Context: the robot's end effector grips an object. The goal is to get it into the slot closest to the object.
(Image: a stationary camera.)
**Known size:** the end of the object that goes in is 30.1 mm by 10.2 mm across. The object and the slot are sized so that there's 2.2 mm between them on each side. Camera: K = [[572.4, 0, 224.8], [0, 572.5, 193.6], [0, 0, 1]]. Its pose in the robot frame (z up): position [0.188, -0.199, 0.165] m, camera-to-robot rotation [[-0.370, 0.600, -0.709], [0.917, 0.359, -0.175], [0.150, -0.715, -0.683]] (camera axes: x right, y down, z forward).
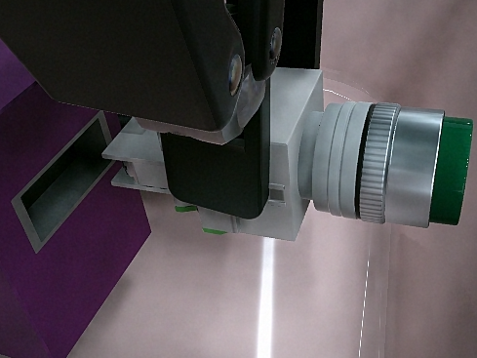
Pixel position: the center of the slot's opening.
(71, 177)

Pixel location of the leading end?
(134, 135)

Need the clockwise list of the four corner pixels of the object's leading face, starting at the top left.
(154, 90), (162, 120), (111, 186), (100, 153)

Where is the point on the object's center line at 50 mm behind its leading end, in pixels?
(319, 156)

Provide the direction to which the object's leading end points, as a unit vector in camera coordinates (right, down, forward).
[-0.93, -0.13, 0.35]

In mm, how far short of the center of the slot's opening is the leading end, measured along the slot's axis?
11 mm

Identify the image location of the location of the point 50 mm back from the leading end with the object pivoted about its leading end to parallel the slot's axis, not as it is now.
(318, 157)

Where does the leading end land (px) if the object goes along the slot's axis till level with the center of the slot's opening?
(98, 131)

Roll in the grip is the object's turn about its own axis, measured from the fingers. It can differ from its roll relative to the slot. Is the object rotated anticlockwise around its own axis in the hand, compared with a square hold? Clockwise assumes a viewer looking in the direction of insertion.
no

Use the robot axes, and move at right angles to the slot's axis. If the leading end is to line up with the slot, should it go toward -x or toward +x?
+x

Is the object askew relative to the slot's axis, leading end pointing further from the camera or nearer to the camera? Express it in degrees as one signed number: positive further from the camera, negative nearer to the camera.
-1

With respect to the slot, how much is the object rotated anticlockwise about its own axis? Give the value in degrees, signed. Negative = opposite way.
1

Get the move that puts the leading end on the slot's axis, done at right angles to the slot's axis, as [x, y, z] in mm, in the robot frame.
[15.3, 1.3, -4.2]

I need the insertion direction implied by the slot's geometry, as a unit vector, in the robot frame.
[0.00, -0.96, -0.29]

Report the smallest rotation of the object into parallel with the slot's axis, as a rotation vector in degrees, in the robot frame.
[0, 0, -1]

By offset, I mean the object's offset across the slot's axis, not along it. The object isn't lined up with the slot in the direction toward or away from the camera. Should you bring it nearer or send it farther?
Nearer

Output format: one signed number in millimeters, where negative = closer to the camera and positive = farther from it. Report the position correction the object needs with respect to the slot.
-9

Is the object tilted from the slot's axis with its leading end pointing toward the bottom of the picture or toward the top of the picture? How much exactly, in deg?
0 deg
